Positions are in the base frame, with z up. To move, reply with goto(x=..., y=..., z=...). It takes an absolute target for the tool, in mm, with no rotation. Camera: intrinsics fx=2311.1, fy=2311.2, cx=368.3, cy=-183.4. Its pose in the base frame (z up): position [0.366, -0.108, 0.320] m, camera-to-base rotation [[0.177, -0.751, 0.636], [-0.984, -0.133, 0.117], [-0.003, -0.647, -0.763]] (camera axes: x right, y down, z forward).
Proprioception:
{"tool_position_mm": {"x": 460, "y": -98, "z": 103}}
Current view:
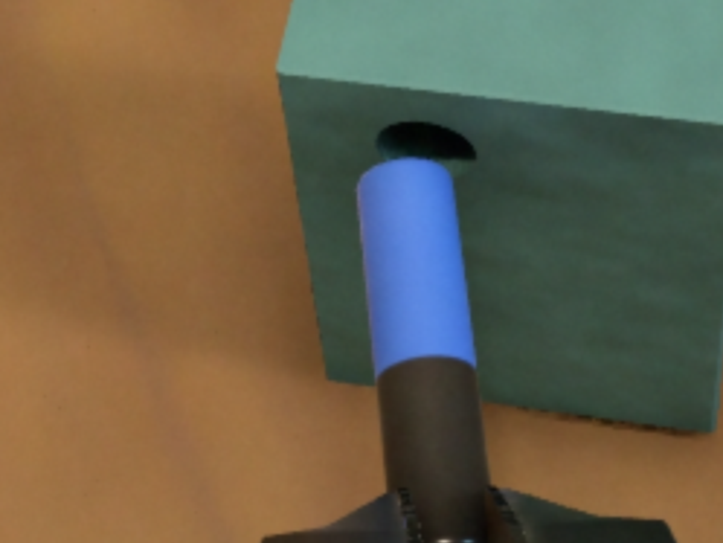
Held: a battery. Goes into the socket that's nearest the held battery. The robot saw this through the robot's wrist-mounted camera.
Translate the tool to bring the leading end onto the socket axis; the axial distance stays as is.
goto(x=460, y=-100, z=100)
